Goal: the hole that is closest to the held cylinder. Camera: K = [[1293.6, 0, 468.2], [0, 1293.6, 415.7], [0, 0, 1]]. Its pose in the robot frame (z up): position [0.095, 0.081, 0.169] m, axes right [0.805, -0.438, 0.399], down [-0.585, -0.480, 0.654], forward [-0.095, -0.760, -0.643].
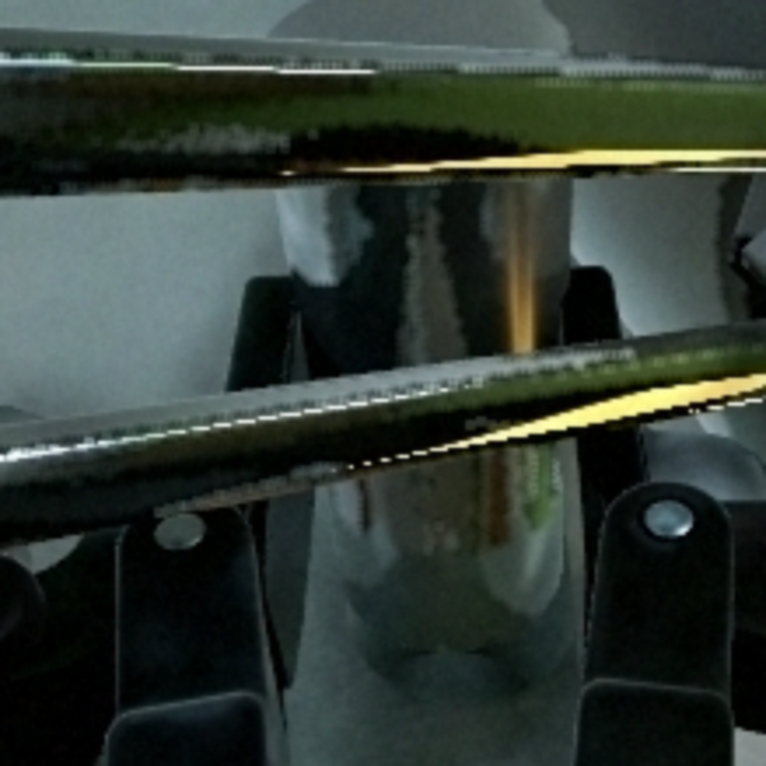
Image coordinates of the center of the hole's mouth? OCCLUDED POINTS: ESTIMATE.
(461, 605)

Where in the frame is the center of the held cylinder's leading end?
(450, 562)

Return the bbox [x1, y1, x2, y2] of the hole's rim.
[346, 518, 575, 704]

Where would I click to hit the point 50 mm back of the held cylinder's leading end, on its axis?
(432, 290)

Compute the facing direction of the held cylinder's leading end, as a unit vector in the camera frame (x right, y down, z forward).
[0.03, 0.71, 0.70]

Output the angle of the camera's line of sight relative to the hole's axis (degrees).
37°

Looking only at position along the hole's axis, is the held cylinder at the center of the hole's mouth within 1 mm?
no

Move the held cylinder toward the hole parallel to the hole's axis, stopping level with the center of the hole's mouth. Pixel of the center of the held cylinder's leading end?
(449, 584)

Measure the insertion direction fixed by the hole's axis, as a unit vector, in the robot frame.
[-0.52, -0.86, 0.00]

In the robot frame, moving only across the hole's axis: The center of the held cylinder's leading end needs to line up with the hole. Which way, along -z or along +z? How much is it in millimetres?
+z, 4.3 mm

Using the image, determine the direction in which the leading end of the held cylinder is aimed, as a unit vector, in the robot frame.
[-0.46, -0.89, 0.03]

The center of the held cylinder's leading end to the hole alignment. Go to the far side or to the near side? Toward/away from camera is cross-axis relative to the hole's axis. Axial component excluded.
near side

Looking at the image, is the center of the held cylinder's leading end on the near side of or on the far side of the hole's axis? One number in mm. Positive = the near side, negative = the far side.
-3.8

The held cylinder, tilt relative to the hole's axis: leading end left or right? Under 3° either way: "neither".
right

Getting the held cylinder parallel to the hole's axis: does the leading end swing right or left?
left

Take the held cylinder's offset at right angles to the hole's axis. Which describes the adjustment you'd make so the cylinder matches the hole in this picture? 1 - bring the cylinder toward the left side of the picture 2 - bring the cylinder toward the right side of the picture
2

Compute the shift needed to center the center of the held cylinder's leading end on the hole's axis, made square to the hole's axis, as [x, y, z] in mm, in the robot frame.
[0.0, 0.0, 4.3]
